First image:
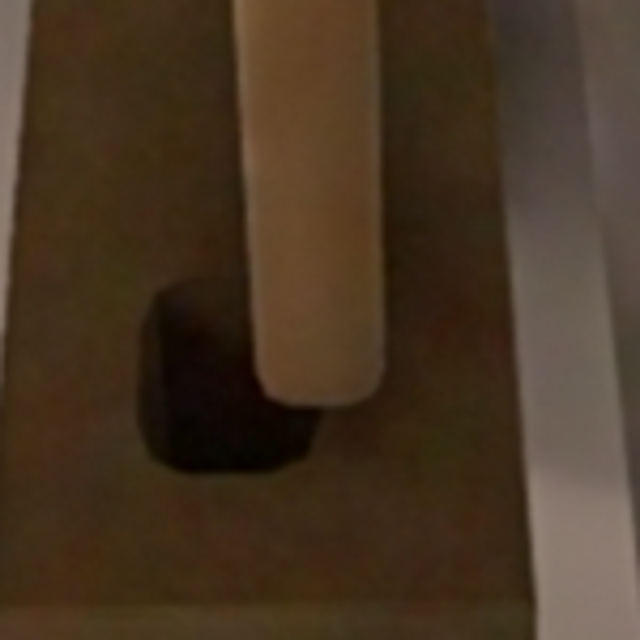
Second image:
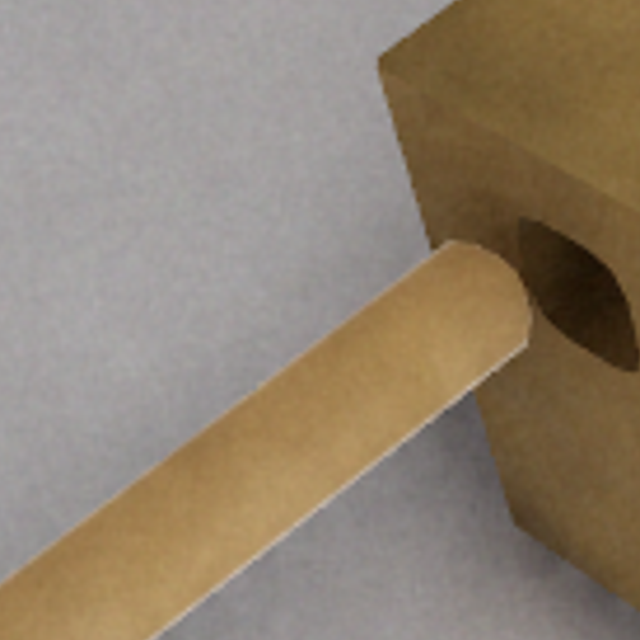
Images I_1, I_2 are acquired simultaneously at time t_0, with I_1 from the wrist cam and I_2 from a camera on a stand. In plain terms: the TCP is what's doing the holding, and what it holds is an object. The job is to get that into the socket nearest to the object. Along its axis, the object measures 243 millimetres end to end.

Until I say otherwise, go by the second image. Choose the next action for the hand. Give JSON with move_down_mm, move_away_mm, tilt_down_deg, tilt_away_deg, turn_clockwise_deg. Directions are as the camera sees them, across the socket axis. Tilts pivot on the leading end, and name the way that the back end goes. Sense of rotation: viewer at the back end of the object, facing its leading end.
{"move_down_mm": 3.6, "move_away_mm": -3.6, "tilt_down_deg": 0, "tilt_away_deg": 1, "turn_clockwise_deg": 0}
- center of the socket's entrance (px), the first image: (229, 372)
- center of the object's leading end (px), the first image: (320, 345)
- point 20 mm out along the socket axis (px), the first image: (215, 155)
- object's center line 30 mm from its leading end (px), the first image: (306, 11)
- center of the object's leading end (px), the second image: (499, 284)
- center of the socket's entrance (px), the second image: (577, 295)
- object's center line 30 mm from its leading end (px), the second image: (132, 568)
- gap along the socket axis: 2 mm
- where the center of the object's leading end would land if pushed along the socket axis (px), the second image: (523, 264)
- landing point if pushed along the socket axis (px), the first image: (320, 367)
